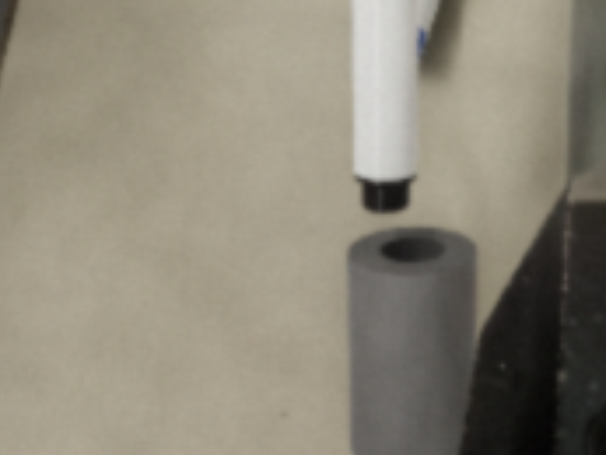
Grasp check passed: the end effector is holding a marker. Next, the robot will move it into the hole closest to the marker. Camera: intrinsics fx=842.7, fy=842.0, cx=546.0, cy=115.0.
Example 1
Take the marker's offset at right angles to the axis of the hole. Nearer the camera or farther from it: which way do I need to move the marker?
Nearer the camera.
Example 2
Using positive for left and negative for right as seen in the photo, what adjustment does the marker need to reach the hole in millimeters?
-4.0 mm
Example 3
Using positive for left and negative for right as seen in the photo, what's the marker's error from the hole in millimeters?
+4.0 mm
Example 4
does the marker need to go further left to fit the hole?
no
